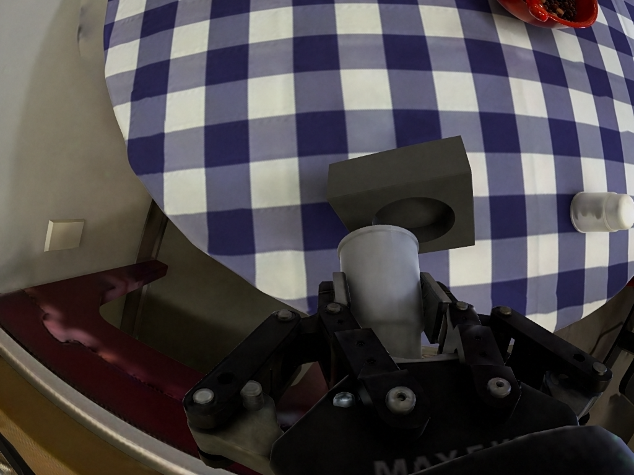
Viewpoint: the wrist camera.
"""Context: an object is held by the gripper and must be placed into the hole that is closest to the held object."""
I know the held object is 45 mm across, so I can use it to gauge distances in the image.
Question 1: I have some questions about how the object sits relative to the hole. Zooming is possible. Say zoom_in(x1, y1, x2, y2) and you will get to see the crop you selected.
zoom_in(220, 130, 470, 380)
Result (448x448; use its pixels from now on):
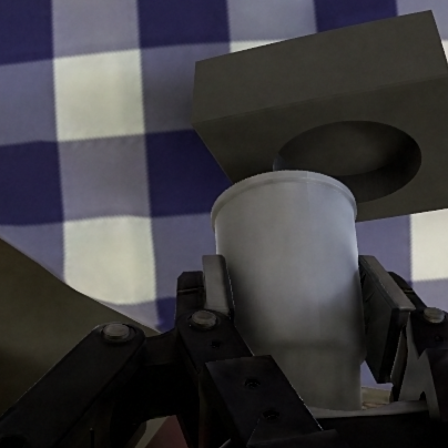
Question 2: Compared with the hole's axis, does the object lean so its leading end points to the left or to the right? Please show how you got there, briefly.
Leading end at (283, 214)
50 mm back along its center line: (295, 370)
If it were straight, that would be at (283, 374)
The difference has a component of 12.7 px to the right
At about 3.68 px/mm, that's 12.7 / 3.68 = 3.5 mm
Its back end leans asin(3.5 / 50) = 4° that way, so its leading end points to the left
Answer: Left
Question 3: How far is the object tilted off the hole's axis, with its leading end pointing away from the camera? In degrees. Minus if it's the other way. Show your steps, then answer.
If it were straight, the object would be seen about 61° from end-on
It's seen about 57° from end-on
Its back end leans 61 - 57 = 4° nearer to the camera, so its leading end points further from the camera
Answer: 4
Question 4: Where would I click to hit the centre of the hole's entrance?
(347, 167)
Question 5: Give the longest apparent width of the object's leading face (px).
145
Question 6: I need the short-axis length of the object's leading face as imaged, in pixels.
80
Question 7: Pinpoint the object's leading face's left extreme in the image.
(211, 221)
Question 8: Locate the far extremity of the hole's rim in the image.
(346, 204)
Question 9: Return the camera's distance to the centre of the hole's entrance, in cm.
18.7 cm
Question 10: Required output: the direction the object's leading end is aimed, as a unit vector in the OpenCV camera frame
[0.03, -0.82, 0.58]
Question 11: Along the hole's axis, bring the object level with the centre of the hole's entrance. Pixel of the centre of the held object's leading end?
(282, 170)
